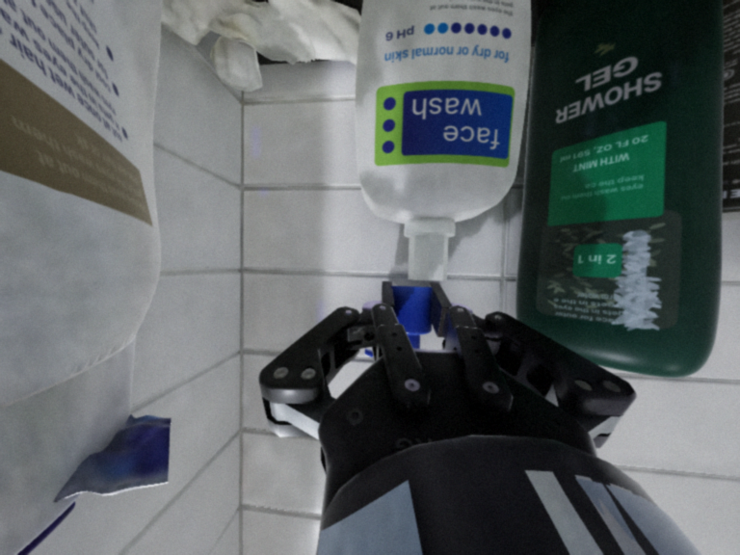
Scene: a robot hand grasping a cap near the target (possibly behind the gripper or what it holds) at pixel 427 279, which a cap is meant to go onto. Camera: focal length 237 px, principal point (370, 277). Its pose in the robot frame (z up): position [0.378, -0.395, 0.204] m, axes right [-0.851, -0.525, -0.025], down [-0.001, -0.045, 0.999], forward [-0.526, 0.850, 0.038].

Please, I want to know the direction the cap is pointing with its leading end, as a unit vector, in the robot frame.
[-0.04, 0.07, -1.00]

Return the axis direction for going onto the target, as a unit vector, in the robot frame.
[0.00, 0.00, -1.00]

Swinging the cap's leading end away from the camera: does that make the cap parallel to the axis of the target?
No

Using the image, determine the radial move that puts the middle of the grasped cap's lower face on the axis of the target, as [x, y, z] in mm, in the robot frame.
[-2.8, -12.7, 0.0]

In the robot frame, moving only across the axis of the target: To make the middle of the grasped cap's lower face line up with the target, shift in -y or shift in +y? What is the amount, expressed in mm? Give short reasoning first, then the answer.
Move right ≈ 10.7 mm, along [-0.73, -0.69, 0.00]
Move away from the camera ≈ -7.3 mm, along [-0.69, 0.73, 0.00]
y: 10.7 × -0.69 + -7.3 × 0.73 = -12.7 mm
Final answer: -y, 12.7 mm

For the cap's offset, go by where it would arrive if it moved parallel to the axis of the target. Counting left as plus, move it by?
-10.7 mm

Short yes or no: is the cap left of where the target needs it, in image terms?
Yes

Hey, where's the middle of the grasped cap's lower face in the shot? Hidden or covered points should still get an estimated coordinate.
(410, 286)

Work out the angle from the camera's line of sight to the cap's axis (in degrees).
90°

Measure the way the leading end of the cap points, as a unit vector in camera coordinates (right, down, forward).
[0.03, -1.00, 0.04]

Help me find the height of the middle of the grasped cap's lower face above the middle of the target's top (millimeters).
5.4 mm

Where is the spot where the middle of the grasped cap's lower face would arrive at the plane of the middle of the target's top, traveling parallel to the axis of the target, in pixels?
(411, 278)

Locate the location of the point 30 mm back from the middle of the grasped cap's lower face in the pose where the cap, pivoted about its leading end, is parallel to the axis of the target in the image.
(409, 328)
